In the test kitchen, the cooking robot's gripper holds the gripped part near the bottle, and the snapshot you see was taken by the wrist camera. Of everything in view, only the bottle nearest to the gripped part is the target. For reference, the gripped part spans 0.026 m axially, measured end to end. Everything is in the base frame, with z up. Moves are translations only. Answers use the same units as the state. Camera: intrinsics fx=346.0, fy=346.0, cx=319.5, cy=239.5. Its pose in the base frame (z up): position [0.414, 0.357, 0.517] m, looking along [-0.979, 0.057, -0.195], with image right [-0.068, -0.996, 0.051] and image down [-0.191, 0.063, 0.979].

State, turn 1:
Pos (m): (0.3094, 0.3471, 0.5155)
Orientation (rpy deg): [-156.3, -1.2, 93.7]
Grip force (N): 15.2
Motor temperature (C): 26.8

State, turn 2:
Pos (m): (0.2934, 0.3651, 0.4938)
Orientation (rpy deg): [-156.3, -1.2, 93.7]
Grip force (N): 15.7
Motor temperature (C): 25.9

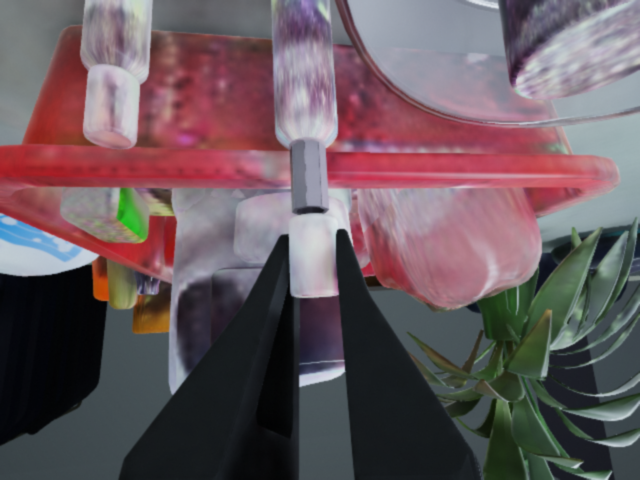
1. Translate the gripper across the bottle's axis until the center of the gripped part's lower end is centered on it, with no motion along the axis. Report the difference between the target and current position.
(0.0017, 0.0006, 0.0000)
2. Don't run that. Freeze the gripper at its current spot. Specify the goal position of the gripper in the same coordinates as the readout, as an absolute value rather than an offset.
(0.2934, 0.3651, 0.4938)
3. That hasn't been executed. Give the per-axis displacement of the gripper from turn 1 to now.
(-0.0160, 0.0180, -0.0217)
